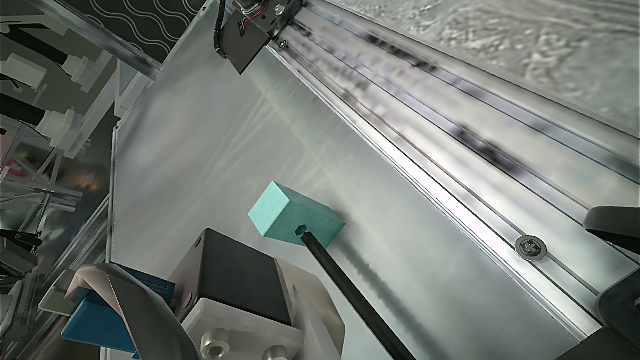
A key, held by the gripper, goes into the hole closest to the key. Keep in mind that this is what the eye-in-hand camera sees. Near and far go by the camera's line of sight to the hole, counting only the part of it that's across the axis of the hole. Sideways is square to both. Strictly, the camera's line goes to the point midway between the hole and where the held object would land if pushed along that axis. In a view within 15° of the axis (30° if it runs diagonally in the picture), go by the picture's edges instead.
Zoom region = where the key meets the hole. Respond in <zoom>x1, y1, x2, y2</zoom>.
<zoom>280, 210, 380, 310</zoom>
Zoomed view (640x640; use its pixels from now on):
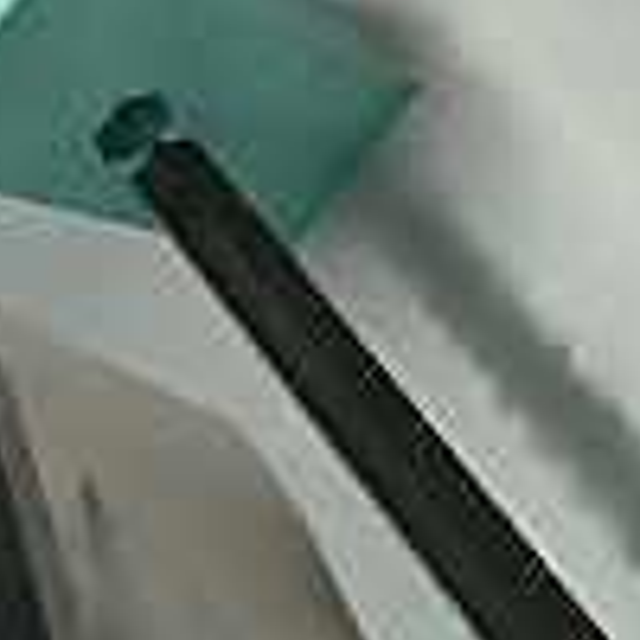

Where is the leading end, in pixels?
[166, 169]

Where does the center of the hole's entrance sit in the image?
[133, 127]

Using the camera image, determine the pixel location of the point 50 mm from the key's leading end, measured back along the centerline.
[472, 551]

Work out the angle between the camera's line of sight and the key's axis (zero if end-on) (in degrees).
55 degrees

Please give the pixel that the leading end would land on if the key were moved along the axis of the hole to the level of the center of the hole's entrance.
[142, 140]

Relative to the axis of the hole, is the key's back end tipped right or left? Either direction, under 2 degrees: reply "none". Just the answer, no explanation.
none

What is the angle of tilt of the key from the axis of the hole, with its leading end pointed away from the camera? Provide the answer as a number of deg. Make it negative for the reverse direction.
1

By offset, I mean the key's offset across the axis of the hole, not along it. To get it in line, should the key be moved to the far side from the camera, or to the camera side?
To the camera side, 3 mm.

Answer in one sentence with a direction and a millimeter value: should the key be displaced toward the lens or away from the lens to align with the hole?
It should be displaced 3 mm toward the lens.

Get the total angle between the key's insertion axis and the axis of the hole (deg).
1 degree
